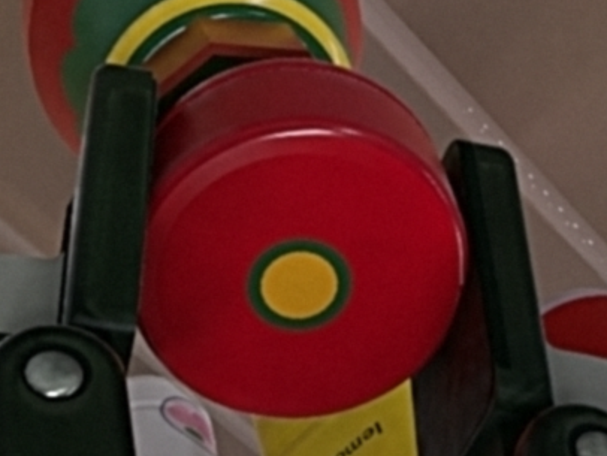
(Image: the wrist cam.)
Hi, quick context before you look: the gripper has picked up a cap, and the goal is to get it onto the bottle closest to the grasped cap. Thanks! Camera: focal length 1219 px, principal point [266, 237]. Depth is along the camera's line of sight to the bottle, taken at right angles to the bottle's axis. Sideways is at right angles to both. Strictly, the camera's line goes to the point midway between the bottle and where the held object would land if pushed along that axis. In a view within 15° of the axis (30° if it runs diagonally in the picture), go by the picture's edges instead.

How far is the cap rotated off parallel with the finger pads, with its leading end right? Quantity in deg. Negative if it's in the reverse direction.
1
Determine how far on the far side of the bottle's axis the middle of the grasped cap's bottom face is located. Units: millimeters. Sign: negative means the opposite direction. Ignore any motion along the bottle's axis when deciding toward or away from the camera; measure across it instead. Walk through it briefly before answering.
Leading end at [286, 203], bottle at [245, 159]
Gap along the axis ≈ 11.5 mm
Pushed straight on, it lands at [271, 169]
Its miss has a component of 19.6 px away from the camera
Scale that way ≈ 7.55 px/mm
Offset = 19.6 / 7.55 = 2.6 mm
Answer: 2.6
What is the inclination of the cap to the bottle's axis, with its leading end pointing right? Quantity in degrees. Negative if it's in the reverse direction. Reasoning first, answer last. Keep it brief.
Leading end at [286, 203]
10 mm back along its center line: [293, 243]
If it were straight, that would be at [302, 237]
The difference has a component of 11.2 px left
At about 9.27 px/mm, that's 11.2 / 9.27 = 1.2 mm
Its back end leans asin(1.2 / 10) = 7° that way, so its leading end points right
Answer: 7
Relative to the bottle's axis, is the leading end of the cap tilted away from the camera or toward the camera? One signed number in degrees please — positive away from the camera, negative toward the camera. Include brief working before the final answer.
Leading end at [286, 203]
10 mm back along its center line: [293, 243]
If it were straight, that would be at [302, 237]
The difference has a component of 2.5 px away from the camera
At about 8.35 px/mm, that's 2.5 / 8.35 = 0.3 mm
Its back end leans asin(0.3 / 10) = 2° that way, so its leading end points toward the camera
Answer: -2
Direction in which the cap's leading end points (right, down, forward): [-0.05, -0.46, 0.88]
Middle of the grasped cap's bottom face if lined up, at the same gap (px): [259, 192]
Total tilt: 7°
